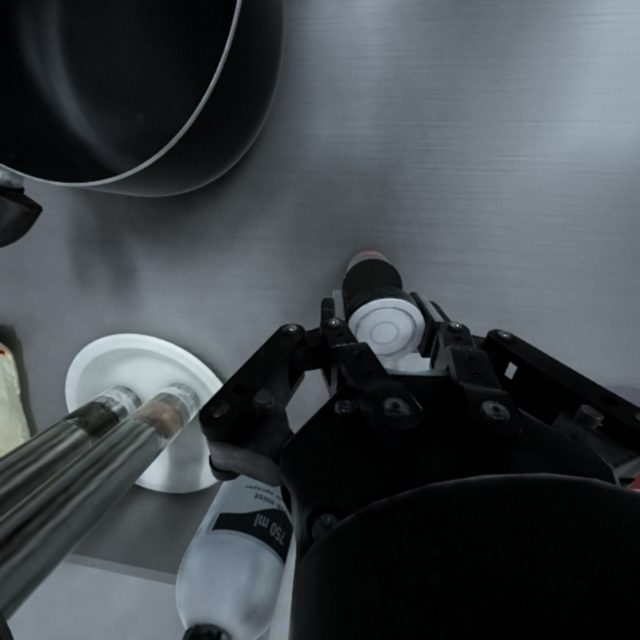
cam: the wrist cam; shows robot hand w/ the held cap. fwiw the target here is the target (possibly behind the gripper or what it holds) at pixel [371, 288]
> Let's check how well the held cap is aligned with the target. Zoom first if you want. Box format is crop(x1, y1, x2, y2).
crop(300, 210, 480, 390)
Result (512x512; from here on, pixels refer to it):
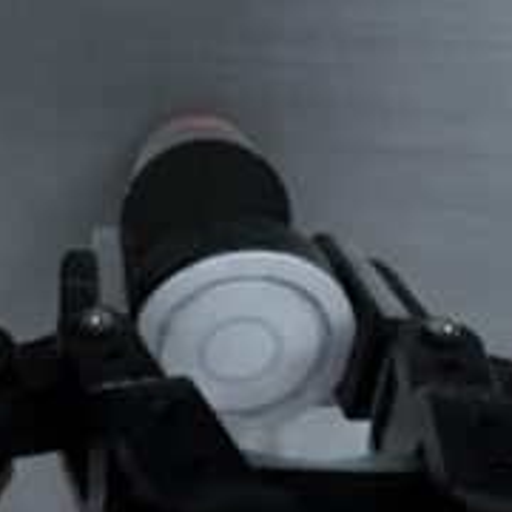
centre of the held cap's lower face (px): (228, 310)
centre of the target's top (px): (204, 224)
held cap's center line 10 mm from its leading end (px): (237, 342)
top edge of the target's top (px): (209, 137)
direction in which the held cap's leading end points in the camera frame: [0.01, -0.57, 0.82]
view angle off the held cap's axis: 36°
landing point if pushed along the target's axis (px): (216, 259)
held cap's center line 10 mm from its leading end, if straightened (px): (232, 327)
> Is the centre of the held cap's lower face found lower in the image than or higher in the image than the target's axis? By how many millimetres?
8.5 mm lower
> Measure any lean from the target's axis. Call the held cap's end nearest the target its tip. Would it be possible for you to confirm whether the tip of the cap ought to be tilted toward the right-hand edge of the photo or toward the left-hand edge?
It ought to be tilted toward the right-hand edge.
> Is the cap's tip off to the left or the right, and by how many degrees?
The left, 7°
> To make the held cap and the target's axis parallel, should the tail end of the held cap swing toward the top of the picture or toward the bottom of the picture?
up
